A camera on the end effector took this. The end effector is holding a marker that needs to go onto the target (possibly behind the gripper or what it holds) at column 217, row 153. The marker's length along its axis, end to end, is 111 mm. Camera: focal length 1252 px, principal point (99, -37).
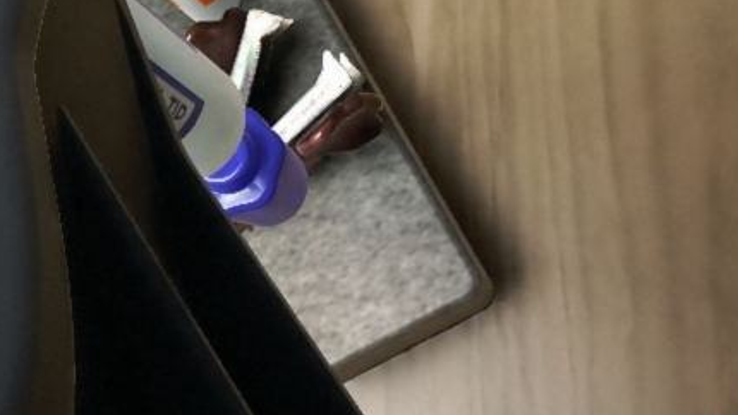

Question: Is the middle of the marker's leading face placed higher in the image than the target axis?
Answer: no
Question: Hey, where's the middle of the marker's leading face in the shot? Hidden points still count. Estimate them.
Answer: (187, 121)
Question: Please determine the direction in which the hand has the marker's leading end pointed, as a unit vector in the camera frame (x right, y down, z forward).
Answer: [0.41, 0.36, 0.84]
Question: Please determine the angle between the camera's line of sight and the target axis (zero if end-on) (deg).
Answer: 22
